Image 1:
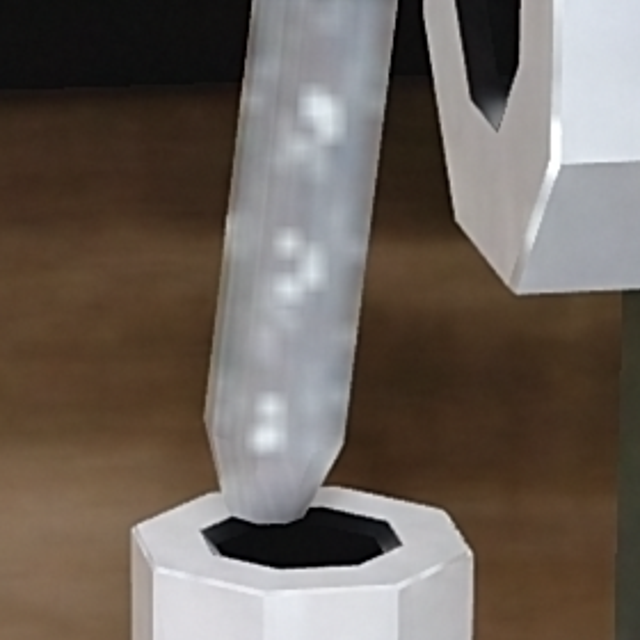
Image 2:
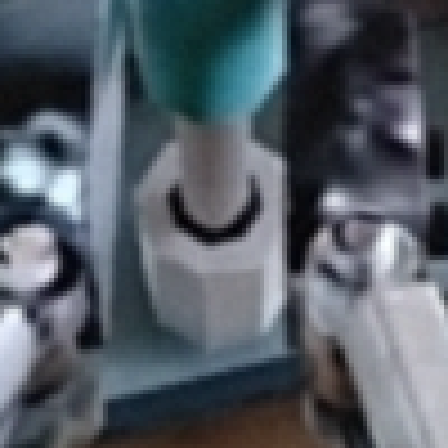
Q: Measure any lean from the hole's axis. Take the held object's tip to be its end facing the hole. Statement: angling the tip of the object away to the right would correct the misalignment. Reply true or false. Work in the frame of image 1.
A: true
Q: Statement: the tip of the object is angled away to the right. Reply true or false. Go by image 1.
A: false
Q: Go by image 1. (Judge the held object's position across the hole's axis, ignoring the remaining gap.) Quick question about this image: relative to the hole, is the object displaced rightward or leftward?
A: It's displaced leftward.
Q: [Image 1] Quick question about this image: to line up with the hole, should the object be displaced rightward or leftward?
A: It should be displaced rightward.
